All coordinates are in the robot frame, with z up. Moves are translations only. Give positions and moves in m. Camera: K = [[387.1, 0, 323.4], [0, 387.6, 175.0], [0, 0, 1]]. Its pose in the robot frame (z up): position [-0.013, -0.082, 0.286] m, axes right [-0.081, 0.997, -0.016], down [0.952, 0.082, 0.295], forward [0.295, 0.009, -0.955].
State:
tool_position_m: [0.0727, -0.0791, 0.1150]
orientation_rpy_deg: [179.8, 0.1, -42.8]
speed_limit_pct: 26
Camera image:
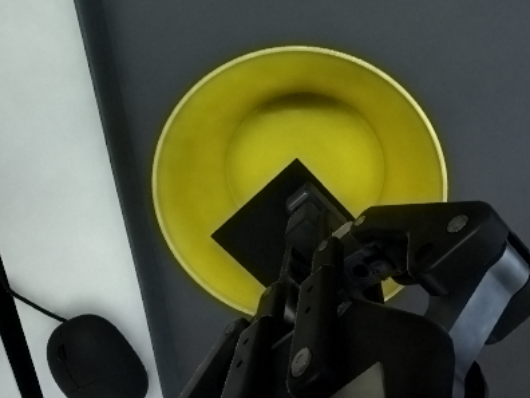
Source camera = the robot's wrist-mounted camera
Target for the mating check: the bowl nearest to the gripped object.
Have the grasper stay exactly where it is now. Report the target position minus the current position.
[0.0000, 0.0000, 0.0000]
